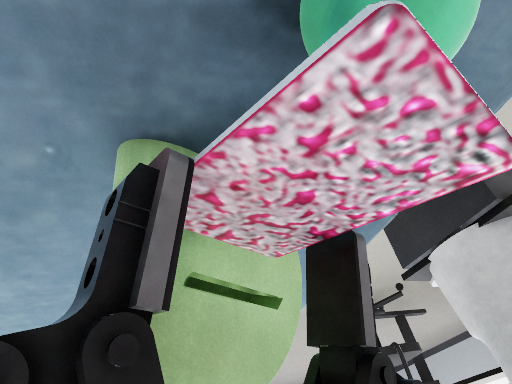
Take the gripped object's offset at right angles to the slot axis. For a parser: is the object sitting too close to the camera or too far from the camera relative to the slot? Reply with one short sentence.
It is too close to the camera.
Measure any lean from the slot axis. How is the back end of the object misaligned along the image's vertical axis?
Tilted up
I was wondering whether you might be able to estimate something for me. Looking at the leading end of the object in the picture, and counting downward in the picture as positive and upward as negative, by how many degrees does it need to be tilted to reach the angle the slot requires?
-16°
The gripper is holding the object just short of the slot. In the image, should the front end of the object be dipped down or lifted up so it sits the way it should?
up
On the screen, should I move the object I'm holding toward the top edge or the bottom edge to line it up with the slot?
bottom
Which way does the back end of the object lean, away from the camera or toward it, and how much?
Toward the camera, 6 degrees.
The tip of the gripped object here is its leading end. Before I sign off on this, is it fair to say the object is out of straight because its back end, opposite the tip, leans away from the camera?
No
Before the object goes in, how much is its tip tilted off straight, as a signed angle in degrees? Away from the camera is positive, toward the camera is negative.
+6°
